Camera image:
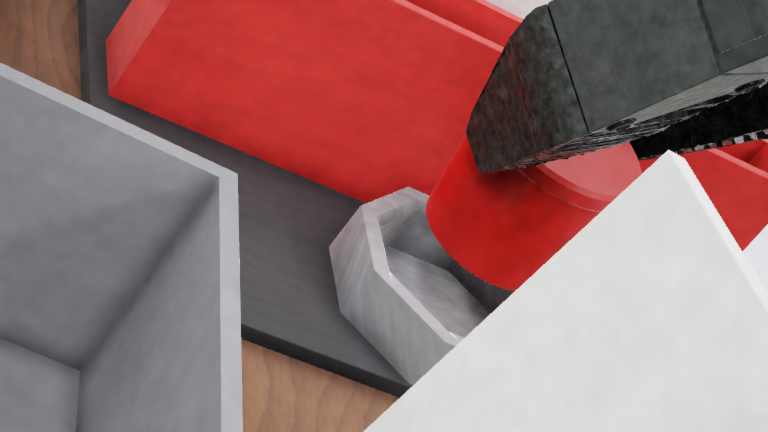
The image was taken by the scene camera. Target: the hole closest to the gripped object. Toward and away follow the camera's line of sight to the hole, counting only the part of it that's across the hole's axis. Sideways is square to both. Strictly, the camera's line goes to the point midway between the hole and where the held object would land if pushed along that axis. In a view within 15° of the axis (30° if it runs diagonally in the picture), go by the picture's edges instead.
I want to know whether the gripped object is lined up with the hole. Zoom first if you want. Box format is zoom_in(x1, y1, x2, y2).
zoom_in(280, 130, 580, 430)
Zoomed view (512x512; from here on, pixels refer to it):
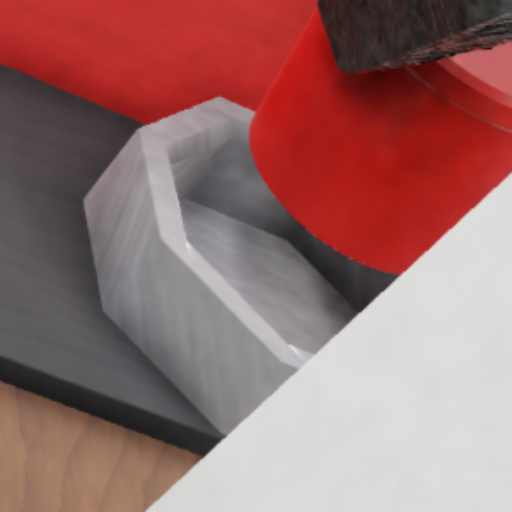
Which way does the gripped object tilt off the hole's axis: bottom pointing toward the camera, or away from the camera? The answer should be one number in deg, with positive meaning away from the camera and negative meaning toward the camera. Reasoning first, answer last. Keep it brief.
Bottom at (351, 186)
20 mm back along its center line: (433, 81)
If it were straight, that would be at (438, 81)
The difference has a component of 3.2 px toward the camera
At about 3.28 px/mm, that's 3.2 / 3.28 = 1.0 mm
Its back end leans asin(1.0 / 20) = 3° that way, so its bottom points away from the camera
=> +3
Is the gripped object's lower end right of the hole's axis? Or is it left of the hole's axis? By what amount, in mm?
left, 1.8 mm
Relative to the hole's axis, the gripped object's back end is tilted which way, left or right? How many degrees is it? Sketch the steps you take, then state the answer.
Bottom at (351, 186)
20 mm back along its center line: (433, 81)
If it were straight, that would be at (438, 81)
The difference has a component of 3.8 px left
At about 7.72 px/mm, that's 3.8 / 7.72 = 0.5 mm
Its back end leans asin(0.5 / 20) = 1° that way, so its bottom points right
=> left, 1°
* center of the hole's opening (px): (316, 250)
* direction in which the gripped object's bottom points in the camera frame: [-0.50, 0.69, 0.52]
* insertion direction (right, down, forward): [-0.54, 0.69, 0.48]
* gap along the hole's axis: 10.3 mm
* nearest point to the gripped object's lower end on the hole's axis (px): (360, 197)
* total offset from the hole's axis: 2.0 mm
